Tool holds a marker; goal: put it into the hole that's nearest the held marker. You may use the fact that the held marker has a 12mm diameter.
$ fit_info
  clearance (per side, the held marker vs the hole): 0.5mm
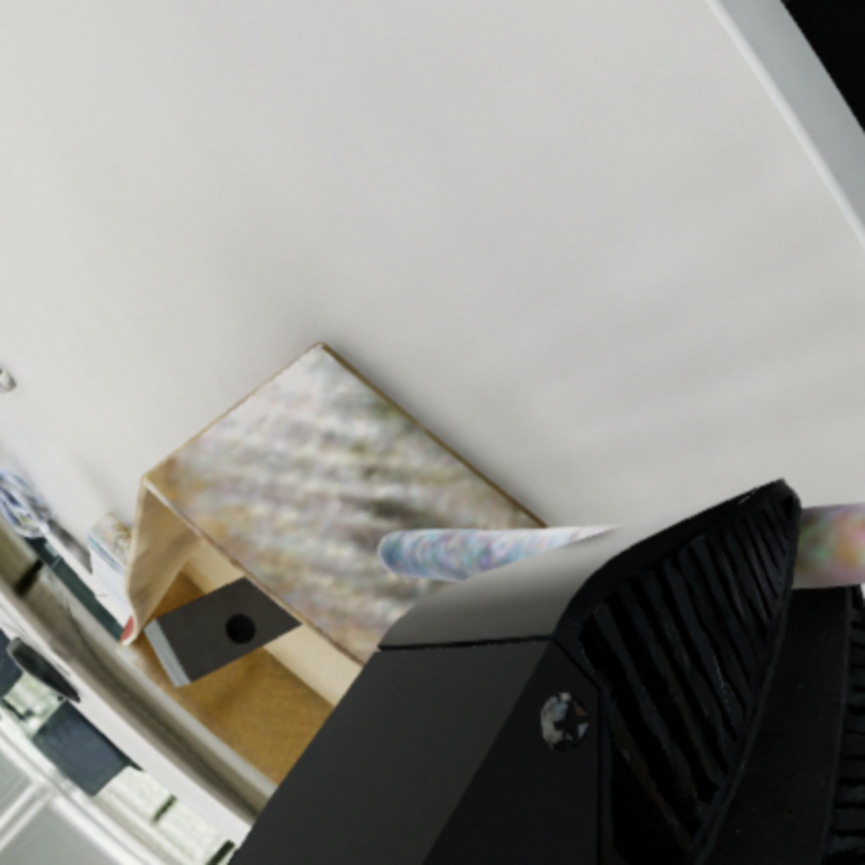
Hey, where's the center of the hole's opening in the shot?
(240, 628)

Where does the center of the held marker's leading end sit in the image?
(394, 552)

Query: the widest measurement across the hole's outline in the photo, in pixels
31 px

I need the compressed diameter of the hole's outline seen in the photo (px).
28 px

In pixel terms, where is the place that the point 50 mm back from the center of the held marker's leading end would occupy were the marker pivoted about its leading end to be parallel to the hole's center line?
(486, 502)

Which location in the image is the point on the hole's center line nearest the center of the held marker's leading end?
(373, 560)

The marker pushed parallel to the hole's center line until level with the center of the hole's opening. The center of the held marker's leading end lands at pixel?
(254, 624)

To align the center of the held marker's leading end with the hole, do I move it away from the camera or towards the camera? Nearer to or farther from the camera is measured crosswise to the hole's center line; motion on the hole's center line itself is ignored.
towards

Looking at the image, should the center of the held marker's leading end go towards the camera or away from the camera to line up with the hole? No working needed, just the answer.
towards

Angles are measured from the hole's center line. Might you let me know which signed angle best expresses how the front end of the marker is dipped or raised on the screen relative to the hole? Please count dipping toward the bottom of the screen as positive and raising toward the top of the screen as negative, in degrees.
-11.9°

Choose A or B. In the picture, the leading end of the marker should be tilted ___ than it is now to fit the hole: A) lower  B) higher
A

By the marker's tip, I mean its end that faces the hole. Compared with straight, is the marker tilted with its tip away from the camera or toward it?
It's tilted with its tip away from the camera.

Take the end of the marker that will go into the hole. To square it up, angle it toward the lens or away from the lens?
Toward the lens
